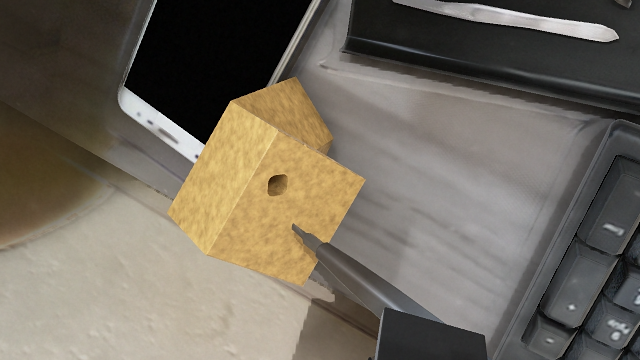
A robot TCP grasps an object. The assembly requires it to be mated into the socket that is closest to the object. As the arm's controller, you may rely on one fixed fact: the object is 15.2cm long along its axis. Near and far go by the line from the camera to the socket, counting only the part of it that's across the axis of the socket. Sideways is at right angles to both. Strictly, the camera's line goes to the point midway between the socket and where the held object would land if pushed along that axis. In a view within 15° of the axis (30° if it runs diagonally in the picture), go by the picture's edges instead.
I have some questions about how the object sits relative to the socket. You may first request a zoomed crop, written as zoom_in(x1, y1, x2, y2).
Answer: zoom_in(190, 100, 380, 290)
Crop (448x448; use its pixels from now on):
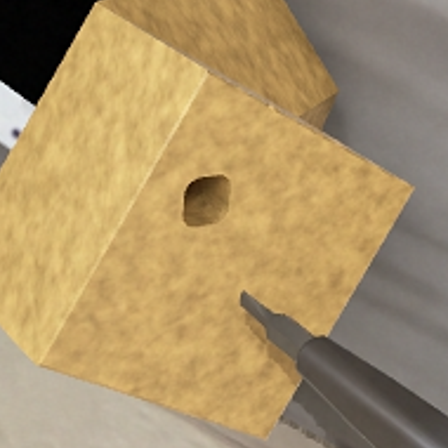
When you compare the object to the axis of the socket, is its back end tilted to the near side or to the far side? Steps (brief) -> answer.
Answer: Leading end at (241, 297)
30 mm back along its center line: (392, 418)
If it were straight, that would be at (370, 402)
The difference has a component of 31.3 px to the far side
At about 5.13 px/mm, that's 31.3 / 5.13 = 6.1 mm
Its back end leans asin(6.1 / 30) = 12° that way, so its leading end points to the near side
So: far side
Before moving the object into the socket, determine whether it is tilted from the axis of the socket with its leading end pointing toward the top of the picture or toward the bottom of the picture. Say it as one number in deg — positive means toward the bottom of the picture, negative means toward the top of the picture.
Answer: 0
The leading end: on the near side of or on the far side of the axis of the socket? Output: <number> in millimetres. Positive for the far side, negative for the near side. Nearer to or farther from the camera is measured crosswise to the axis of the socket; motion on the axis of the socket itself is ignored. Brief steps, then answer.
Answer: Leading end at (241, 297), socket at (206, 201)
Gap along the axis ≈ 28.1 mm
Pushed straight in, it lands at (143, 218)
Its miss has a component of 39.6 px to the near side
Scale that way ≈ 5.0 px/mm
Offset = 39.6 / 5.0 = 7.9 mm
So: -7.9
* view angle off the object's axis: 55°
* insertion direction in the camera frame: [-0.57, -0.38, 0.73]
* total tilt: 12°
